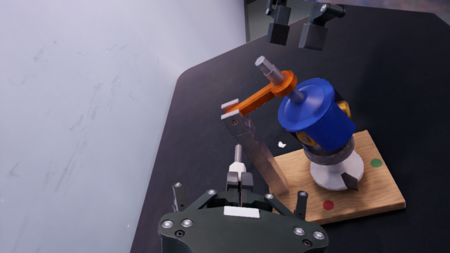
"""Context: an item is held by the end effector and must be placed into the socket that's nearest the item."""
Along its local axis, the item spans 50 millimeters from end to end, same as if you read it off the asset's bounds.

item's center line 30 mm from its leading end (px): (237, 168)
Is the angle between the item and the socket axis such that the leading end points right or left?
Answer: right
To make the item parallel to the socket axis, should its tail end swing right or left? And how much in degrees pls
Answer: right, 3 deg
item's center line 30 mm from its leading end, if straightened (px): (239, 173)
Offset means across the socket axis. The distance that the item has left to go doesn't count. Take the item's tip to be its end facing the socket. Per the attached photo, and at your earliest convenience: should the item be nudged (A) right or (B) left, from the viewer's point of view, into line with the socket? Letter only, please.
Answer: B
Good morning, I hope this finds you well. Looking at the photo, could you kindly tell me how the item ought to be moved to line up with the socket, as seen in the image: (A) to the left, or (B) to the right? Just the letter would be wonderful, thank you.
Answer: A
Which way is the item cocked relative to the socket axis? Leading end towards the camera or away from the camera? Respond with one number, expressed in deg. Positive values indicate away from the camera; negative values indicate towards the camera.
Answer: 11
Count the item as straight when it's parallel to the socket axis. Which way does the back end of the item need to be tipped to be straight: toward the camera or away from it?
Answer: The back end needs to be tipped away from the camera.
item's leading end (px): (238, 146)
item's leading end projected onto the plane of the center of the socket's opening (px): (237, 123)
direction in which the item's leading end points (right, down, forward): [0.07, -0.56, 0.82]
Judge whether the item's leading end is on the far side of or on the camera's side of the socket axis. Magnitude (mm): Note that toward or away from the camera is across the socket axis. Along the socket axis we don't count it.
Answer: far side, 2.0 mm
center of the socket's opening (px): (234, 122)
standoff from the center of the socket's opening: 30.4 mm
